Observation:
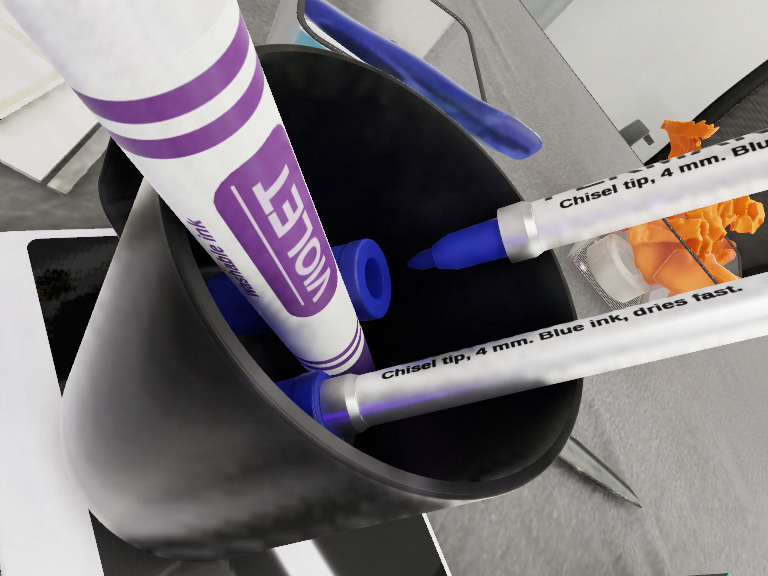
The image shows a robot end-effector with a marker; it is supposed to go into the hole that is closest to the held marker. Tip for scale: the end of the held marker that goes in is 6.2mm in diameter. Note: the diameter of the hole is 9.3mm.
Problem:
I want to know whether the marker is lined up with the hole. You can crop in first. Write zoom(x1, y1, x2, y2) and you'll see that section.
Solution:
zoom(290, 180, 520, 410)
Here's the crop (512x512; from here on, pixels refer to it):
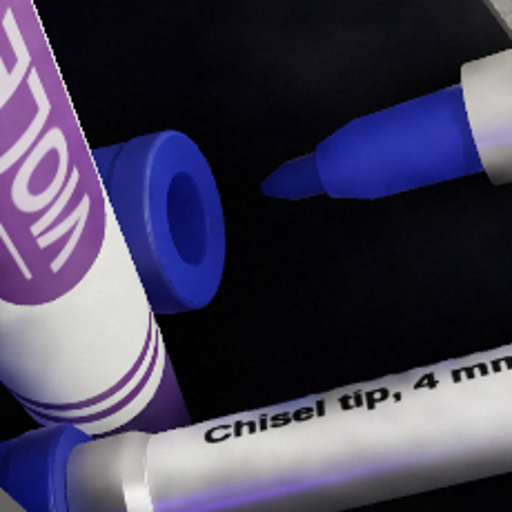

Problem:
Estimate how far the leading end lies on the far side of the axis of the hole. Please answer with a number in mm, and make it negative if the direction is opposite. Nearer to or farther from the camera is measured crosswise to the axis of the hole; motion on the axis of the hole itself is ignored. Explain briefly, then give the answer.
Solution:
Leading end at (263, 188), hole at (188, 219)
Gap along the axis ≈ 8.1 mm
Pushed straight in, it lands at (194, 201)
Its miss has a component of 8.4 px further from the camera
Scale that way ≈ 3.9 px/mm
Offset = 8.4 / 3.9 = 2.2 mm
Answer: 2.2
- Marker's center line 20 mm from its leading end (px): (450, 135)
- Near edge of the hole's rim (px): (169, 222)
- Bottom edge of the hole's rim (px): (196, 263)
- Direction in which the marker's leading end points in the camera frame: [-0.89, 0.24, 0.39]
